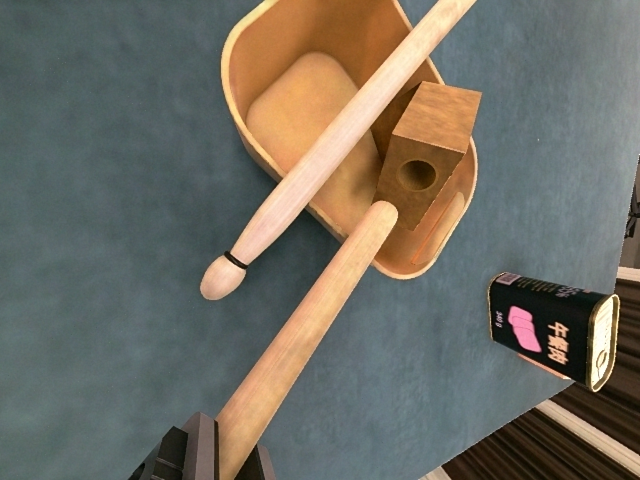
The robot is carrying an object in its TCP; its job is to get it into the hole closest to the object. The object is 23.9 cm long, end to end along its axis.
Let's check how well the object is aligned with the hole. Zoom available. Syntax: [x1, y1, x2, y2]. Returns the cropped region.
[310, 90, 520, 300]
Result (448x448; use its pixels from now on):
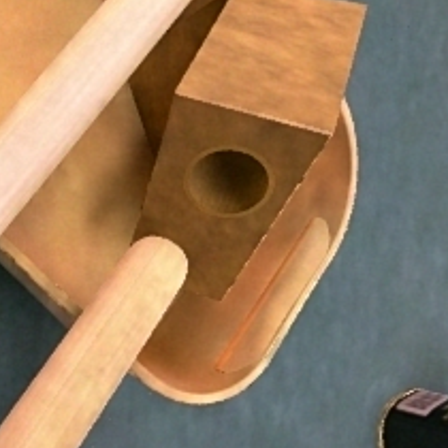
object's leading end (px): (163, 254)
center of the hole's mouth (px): (226, 183)
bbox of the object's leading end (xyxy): [137, 232, 190, 275]
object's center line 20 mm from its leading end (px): (125, 309)
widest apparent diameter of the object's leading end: 56 px
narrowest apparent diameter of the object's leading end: 38 px
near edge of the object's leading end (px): (170, 235)
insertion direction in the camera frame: [0.47, -0.76, 0.45]
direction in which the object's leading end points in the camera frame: [0.57, -0.70, 0.42]
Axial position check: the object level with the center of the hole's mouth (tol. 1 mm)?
no
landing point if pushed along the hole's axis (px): (178, 220)
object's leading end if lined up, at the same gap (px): (211, 221)
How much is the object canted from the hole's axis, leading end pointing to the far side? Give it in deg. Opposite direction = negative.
0
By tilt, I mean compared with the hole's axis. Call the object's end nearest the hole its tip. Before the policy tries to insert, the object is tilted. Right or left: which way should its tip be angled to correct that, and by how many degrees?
Left, 7 degrees
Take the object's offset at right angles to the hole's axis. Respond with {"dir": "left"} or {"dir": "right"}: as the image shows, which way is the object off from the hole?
{"dir": "left"}
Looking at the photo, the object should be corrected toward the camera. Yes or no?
Yes
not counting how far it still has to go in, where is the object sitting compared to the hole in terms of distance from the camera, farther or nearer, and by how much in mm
farther, 15.3 mm
